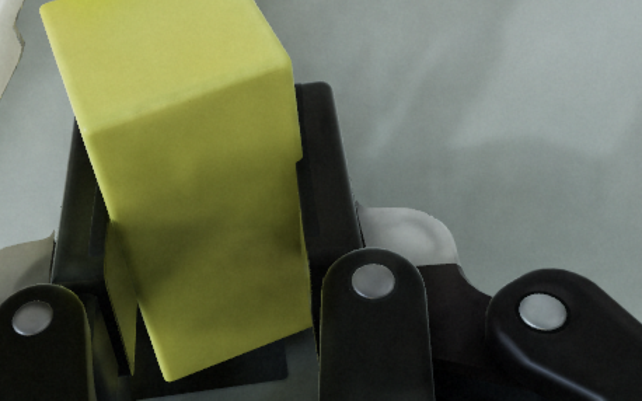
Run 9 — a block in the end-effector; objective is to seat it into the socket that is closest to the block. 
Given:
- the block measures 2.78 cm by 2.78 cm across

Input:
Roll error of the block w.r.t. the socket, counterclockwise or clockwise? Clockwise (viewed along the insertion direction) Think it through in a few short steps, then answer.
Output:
Across its leading end, its midline runs from [143, 318] to [292, 261]
Matched to the socket, that would run from [140, 301] to [298, 278]
So it's rolled about 15° counterclockwise
Final answer: Counterclockwise

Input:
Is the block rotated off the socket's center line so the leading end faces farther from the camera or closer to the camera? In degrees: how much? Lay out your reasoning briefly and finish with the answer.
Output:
If it were straight, the block would be seen about 36° from end-on
It's seen about 35° from end-on
Its back end leans 36 - 35 = 1° closer to the camera, so its leading end points farther from the camera
Final answer: 1° farther

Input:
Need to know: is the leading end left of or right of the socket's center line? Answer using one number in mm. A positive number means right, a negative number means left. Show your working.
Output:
Leading end at [218, 289], socket at [196, 316]
Gap along the axis ≈ 3.6 mm
Pushed straight in, it lands at [221, 301]
Its miss has a component of 28.2 px right
Scale that way ≈ 5.7 px/mm
Offset = 28.2 / 5.7 = 4.9 mm
Final answer: +4.9

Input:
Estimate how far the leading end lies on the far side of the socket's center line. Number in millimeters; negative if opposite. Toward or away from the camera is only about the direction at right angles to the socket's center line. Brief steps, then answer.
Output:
Leading end at [218, 289], socket at [196, 316]
Gap along the axis ≈ 3.6 mm
Pushed straight in, it lands at [221, 301]
Its miss has a component of 7.6 px farther from the camera
Scale that way ≈ 4.76 px/mm
Offset = 7.6 / 4.76 = 1.6 mm
Final answer: +1.6

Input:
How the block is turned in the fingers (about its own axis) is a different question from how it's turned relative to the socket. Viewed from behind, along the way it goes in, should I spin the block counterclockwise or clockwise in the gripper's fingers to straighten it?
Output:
clockwise

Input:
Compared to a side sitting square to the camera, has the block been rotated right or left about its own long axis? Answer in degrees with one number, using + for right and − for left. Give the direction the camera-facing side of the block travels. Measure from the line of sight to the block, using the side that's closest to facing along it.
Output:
+8

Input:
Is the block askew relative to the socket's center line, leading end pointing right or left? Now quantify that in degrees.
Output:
0°
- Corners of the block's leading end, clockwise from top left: [122, 257], [264, 205], [324, 324], [166, 386]
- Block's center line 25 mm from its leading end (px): [197, 198]
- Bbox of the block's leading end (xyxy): [122, 205, 324, 386]
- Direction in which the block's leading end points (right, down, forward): [0.13, 0.73, 0.67]
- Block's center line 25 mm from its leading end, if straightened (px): [197, 195]
